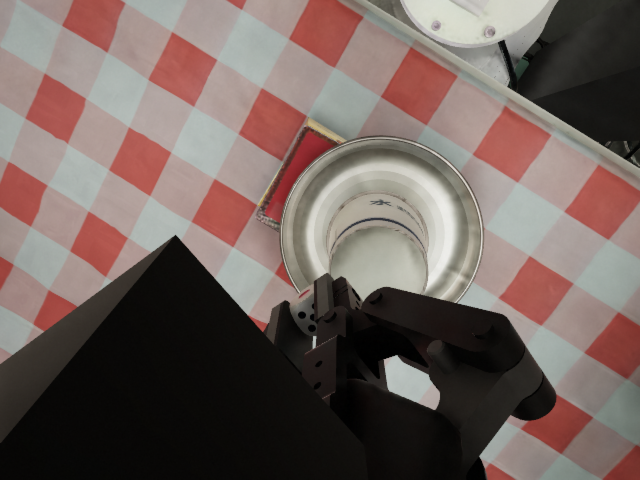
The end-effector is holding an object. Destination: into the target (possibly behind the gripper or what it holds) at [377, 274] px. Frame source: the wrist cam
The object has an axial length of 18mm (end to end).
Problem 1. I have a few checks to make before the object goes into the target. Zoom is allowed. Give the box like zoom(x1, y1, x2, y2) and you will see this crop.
zoom(180, 100, 510, 430)
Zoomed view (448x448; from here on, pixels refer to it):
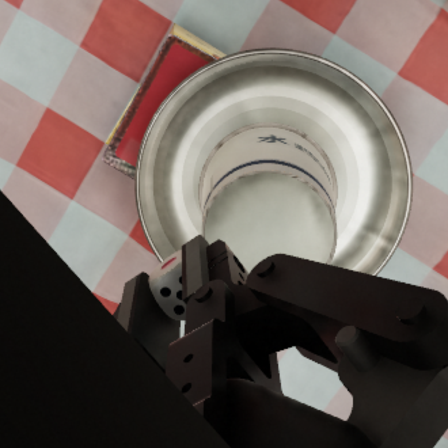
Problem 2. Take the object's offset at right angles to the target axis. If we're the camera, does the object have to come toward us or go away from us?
toward us
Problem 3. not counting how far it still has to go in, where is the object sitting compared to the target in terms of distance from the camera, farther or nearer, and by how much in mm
farther, 10 mm
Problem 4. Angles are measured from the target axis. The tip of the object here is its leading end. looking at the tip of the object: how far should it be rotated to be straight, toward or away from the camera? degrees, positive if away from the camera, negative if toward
+3.2°
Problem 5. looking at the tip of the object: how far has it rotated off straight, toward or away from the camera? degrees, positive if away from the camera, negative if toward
-3.2°
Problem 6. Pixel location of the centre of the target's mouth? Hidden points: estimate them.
(267, 236)
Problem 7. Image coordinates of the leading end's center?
(186, 273)
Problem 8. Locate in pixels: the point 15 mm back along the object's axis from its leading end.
(182, 291)
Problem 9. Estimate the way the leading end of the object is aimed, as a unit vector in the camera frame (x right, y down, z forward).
[0.08, -0.26, 0.96]
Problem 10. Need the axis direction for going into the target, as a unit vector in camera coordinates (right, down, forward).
[0.12, -0.19, 0.97]
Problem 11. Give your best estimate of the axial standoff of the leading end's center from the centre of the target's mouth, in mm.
31 mm
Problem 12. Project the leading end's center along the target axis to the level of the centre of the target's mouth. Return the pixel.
(195, 248)
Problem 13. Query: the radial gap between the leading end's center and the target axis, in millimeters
29 mm
